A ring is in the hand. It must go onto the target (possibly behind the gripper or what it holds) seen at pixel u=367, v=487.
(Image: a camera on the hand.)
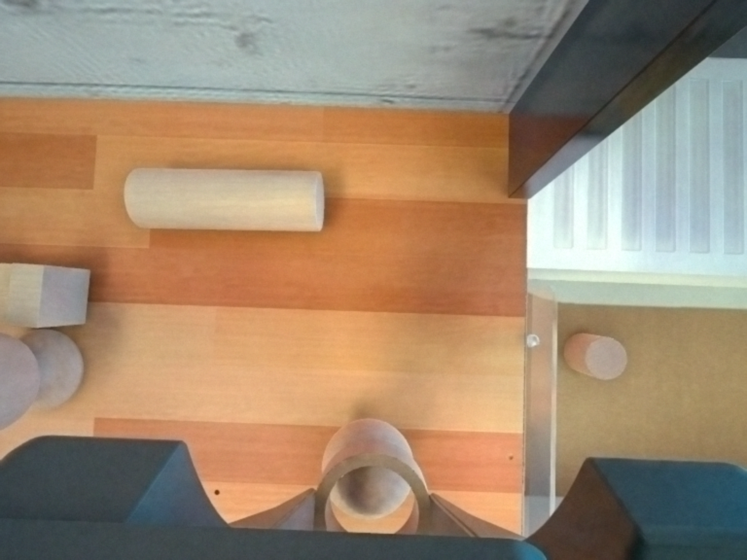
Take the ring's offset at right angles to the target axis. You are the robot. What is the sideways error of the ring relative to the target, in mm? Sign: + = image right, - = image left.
+2.1 mm
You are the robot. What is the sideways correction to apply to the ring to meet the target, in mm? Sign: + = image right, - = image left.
-2.1 mm
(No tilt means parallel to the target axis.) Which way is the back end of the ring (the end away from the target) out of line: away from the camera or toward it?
Toward it
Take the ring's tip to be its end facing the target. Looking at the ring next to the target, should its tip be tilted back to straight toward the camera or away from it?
Its tip should be tilted back toward the camera.
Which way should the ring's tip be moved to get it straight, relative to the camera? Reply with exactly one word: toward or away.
toward
